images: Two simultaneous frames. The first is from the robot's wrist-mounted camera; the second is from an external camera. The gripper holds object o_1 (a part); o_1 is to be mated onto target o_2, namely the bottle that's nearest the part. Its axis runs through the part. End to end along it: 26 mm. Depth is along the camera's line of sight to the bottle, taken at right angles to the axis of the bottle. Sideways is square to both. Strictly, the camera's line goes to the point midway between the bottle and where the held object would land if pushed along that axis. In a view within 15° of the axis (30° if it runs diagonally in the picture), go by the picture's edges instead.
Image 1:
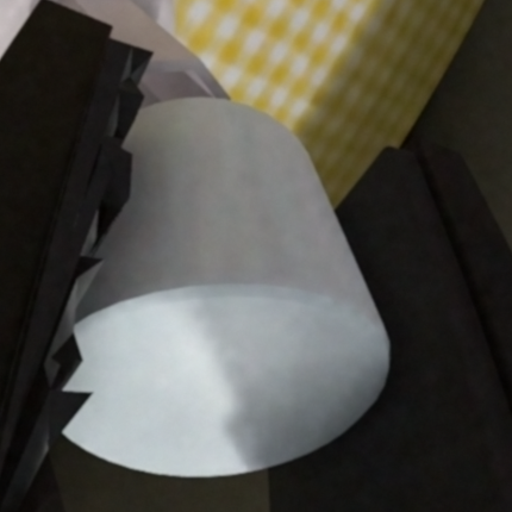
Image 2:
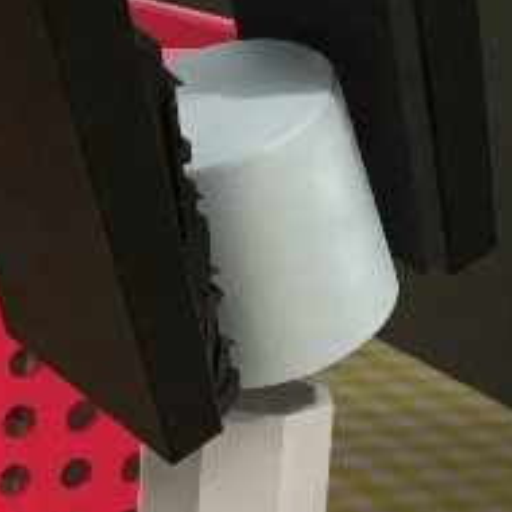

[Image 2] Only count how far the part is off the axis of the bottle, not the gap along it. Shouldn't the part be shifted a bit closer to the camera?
No
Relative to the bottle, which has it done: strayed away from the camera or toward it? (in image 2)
toward
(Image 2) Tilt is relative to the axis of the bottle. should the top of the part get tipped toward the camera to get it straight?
no
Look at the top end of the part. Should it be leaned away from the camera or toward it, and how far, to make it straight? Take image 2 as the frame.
Away from the camera, 21 degrees
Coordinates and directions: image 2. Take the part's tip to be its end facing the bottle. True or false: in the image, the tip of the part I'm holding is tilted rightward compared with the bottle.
True
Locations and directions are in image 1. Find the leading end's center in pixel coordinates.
(196, 203)
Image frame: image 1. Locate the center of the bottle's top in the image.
(153, 138)
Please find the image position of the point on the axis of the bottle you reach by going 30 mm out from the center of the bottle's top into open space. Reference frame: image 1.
(328, 324)
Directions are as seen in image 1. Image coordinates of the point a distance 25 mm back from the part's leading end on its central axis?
(215, 395)
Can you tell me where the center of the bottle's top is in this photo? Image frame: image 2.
(239, 390)
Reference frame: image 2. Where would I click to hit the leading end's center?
(278, 316)
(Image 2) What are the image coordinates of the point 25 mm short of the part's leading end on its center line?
(210, 109)
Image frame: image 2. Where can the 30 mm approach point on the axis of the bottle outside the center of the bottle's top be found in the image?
(259, 105)
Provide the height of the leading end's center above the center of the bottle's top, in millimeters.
8.4 mm
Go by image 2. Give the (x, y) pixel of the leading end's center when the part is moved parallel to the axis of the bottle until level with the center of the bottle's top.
(272, 395)
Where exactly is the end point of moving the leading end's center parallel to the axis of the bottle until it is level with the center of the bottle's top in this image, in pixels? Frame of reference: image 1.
(160, 160)
